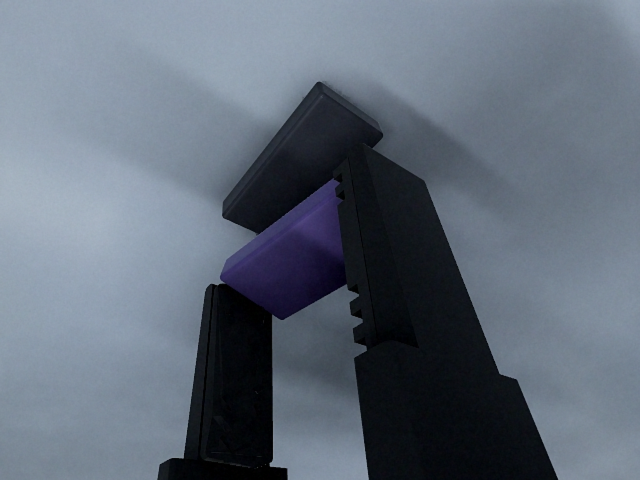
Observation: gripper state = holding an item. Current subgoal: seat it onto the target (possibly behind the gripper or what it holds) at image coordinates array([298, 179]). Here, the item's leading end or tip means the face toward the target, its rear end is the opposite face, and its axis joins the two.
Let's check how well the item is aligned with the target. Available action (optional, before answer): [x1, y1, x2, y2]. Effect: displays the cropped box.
[130, 0, 500, 370]
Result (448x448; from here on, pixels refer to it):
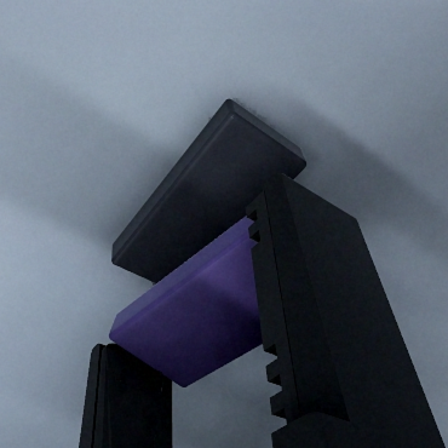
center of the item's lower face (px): [226, 290]
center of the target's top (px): [204, 217]
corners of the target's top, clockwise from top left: [231, 110], [311, 165], [184, 298], [108, 264]
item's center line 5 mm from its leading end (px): [223, 310]
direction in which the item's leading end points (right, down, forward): [0.12, -0.68, 0.72]

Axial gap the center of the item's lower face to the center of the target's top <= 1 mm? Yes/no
no
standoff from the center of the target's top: 21.0 mm
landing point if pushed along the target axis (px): [214, 220]

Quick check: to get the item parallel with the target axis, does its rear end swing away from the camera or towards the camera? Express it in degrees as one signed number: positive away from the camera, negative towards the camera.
3

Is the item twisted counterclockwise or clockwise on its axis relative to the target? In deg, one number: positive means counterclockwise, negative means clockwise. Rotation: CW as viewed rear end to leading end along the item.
-6

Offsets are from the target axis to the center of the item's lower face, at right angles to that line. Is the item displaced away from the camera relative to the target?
Yes

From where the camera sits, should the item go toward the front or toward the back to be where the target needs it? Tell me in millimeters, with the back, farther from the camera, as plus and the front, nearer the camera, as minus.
-1.0 mm

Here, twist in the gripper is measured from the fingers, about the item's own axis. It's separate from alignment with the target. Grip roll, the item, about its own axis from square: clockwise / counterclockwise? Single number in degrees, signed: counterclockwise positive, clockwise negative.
-6
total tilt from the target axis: 14 deg
